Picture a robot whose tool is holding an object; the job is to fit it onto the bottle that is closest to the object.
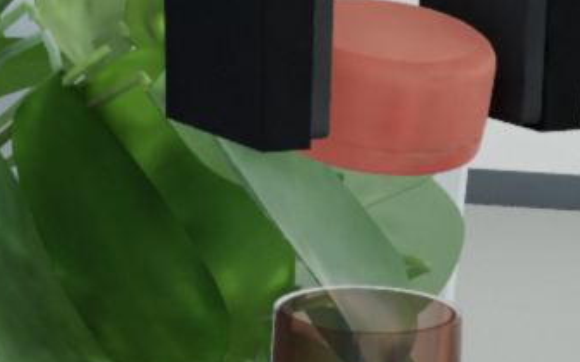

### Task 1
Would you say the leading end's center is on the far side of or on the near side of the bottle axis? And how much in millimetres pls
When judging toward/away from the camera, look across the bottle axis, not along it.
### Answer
far side, 4.7 mm

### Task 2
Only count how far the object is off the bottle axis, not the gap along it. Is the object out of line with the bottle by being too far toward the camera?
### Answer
No

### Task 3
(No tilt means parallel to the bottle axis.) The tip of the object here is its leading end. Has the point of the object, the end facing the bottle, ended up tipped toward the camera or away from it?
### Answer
Away from it

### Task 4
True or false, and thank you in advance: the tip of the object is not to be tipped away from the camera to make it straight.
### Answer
True

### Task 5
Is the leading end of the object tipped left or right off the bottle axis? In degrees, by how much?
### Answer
left, 6°

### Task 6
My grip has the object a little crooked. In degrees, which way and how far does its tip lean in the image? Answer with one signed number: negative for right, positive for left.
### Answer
6°

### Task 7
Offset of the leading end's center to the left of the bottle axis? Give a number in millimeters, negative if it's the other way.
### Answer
0.9

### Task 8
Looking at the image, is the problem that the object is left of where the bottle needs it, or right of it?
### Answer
It's left of it.
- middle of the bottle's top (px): (368, 308)
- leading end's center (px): (370, 133)
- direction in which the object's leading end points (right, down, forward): [-0.13, 0.92, 0.37]
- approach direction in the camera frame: [-0.04, 0.98, 0.20]
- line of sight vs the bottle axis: 75°
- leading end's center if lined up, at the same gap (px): (377, 140)
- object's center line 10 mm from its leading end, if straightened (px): (374, 60)
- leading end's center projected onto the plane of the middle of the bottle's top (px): (362, 299)
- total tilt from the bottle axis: 11°
